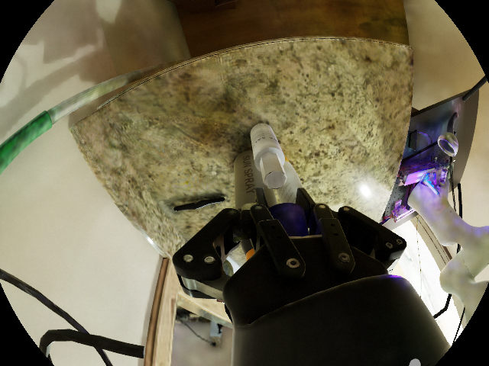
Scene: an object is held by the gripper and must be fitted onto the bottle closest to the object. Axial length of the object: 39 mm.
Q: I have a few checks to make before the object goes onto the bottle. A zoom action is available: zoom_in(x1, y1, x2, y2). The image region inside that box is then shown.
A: zoom_in(230, 140, 340, 250)
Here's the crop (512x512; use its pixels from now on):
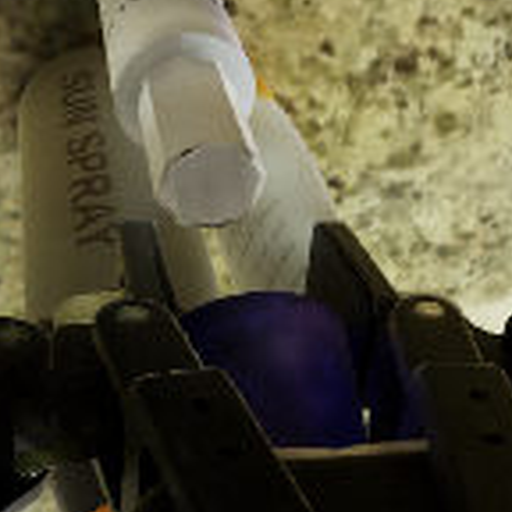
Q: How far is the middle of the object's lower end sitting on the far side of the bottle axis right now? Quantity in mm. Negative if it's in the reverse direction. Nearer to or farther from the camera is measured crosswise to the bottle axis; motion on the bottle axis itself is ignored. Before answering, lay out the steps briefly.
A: Leading end at [250, 351], bottle at [211, 186]
Gap along the axis ≈ 37.7 mm
Pushed straight on, it lands at [216, 221]
Its miss has a component of 35.6 px away from the camera
Scale that way ≈ 3.65 px/mm
Offset = 35.6 / 3.65 = 9.8 mm
Answer: 9.8
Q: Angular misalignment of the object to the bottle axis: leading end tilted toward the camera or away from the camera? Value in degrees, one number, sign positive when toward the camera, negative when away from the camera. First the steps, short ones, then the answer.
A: Leading end at [250, 351]
10 mm back along its center line: [257, 397]
If it were straight, that would be at [261, 393]
The difference has a component of 2.6 px away from the camera
At about 3.43 px/mm, that's 2.6 / 3.43 = 0.8 mm
Its back end leans asin(0.8 / 10) = 5° that way, so its leading end points toward the camera
Answer: 5
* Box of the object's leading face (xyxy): [154, 289, 344, 404]
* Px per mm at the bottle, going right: 4.8
